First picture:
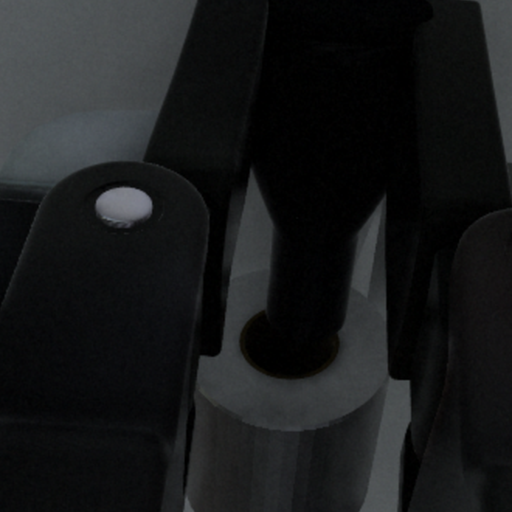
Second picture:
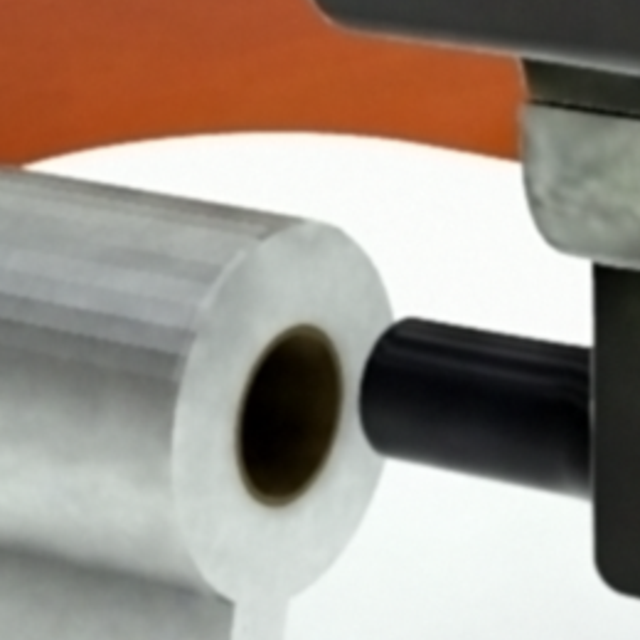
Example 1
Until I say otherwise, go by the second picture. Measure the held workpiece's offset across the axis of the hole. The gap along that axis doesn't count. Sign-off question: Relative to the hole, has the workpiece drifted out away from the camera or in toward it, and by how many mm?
In toward the camera, 3.7 mm
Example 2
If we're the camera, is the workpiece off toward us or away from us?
toward us
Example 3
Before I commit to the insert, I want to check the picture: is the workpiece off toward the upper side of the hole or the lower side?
It's off toward the upper side in the picture.
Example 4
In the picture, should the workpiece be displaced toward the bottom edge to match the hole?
Yes
